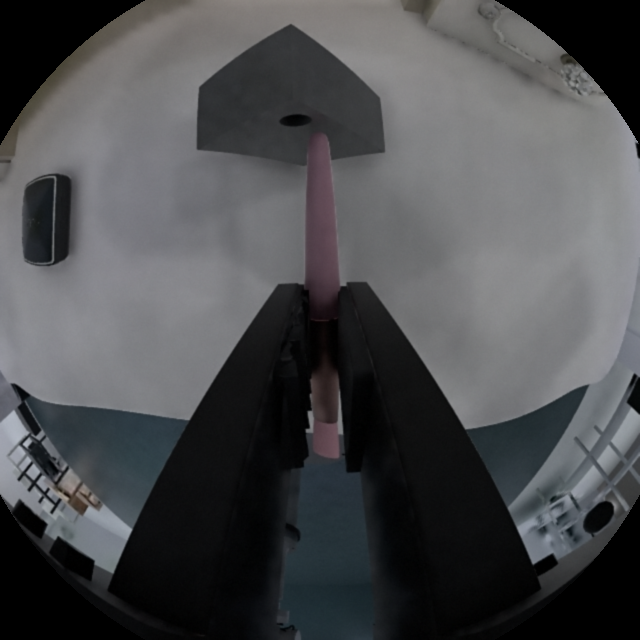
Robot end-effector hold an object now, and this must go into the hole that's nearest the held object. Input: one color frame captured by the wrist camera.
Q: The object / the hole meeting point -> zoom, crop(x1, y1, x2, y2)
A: crop(230, 60, 390, 220)
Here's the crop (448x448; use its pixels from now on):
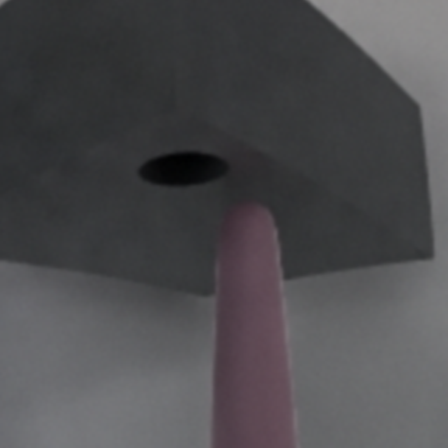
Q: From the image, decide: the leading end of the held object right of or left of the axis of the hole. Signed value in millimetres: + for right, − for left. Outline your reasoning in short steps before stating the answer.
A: Leading end at (246, 205), hole at (183, 170)
Gap along the axis ≈ 2.9 mm
Pushed straight in, it lands at (245, 181)
Its miss has a component of 60.9 px right
Scale that way ≈ 10.23 px/mm
Offset = 60.9 / 10.23 = 6.0 mm
So: 6.0
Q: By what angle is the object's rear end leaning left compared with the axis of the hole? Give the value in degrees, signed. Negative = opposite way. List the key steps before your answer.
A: Leading end at (246, 205)
20 mm back along its center line: (252, 388)
If it were straight, that would be at (256, 388)
The difference has a component of 4.6 px left
At about 10.11 px/mm, that's 4.6 / 10.11 = 0.5 mm
Its rear end leans asin(0.5 / 20) = 1° that way, so its leading end points right
So: 1
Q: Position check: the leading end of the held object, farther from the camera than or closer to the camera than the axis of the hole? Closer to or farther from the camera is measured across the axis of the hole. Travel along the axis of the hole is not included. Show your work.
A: Leading end at (246, 205), hole at (183, 170)
Gap along the axis ≈ 2.9 mm
Pushed straight in, it lands at (245, 181)
Its miss has a component of 14.5 px farther from the camera
Scale that way ≈ 3.71 px/mm
Offset = 14.5 / 3.71 = 3.9 mm
So: Farther
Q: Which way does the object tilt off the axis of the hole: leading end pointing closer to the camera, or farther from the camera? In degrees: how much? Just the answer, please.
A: Farther, 1°
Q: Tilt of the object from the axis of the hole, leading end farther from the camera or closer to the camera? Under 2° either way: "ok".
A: ok
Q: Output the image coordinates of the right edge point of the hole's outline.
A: (230, 167)
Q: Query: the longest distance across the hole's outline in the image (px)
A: 92 px
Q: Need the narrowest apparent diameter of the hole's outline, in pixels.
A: 34 px
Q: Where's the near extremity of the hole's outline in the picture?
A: (180, 152)
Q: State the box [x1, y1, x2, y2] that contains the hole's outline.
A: [138, 152, 230, 186]
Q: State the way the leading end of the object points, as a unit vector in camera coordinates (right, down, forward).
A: [-0.03, -0.93, -0.35]
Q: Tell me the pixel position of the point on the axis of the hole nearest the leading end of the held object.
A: (184, 195)
